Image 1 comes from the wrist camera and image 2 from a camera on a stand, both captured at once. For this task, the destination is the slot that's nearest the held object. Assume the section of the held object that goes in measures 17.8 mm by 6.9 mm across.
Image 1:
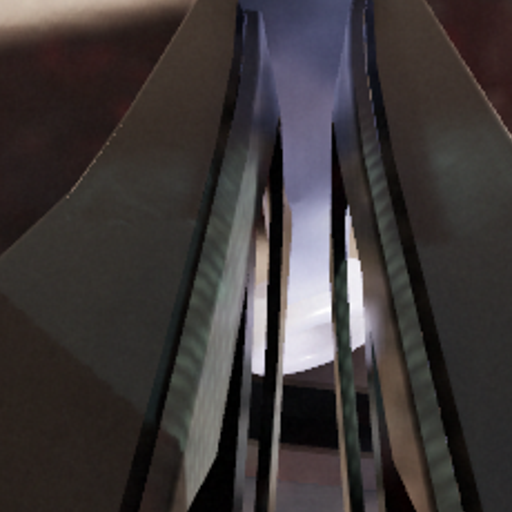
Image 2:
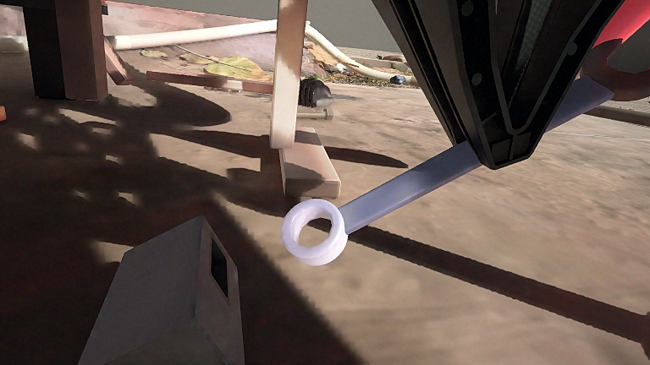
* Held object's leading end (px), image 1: (310, 342)
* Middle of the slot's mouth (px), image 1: (311, 416)
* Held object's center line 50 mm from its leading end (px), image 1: (301, 157)
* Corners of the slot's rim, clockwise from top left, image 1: (242, 379), (388, 395), (382, 453), (232, 436)
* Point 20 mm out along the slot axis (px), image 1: (310, 369)
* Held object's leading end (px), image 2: (285, 247)
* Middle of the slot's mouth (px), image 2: (219, 265)
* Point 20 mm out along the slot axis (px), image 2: (287, 231)
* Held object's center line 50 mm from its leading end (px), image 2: (443, 164)
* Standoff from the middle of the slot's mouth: 17.6 mm
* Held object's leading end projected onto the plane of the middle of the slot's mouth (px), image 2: (227, 276)
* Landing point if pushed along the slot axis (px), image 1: (311, 386)
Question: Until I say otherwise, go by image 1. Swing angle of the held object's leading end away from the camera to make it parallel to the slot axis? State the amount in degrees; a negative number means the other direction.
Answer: -0.7
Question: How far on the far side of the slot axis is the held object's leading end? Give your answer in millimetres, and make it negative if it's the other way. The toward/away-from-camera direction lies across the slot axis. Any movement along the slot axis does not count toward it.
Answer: 4.5
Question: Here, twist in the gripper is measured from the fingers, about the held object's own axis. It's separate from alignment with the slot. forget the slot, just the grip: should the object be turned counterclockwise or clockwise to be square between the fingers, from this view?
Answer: clockwise
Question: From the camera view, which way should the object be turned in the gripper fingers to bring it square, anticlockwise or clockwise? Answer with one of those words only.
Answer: clockwise
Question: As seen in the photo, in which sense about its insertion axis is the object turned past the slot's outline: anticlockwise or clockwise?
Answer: anticlockwise
